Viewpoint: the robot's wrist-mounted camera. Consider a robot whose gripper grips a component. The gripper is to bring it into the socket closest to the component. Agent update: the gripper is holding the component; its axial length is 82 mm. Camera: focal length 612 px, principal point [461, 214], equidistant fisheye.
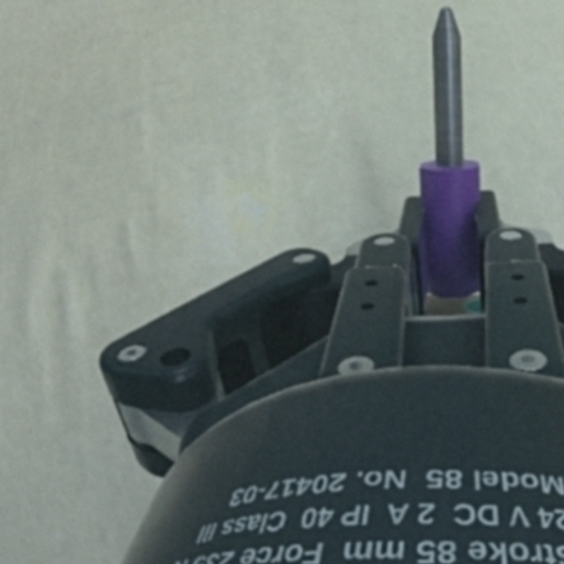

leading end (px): [453, 287]
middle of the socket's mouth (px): [497, 306]
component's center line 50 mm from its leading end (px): [448, 122]
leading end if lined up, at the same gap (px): [497, 287]
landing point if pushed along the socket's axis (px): [453, 306]

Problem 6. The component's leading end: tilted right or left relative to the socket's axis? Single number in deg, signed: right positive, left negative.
+1

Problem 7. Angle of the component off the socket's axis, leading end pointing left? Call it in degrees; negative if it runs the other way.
-1

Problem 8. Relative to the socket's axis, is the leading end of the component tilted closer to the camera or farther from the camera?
farther

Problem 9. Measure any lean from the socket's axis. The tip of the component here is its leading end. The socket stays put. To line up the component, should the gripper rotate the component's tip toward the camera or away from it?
Rotate the tip 9° toward the camera.
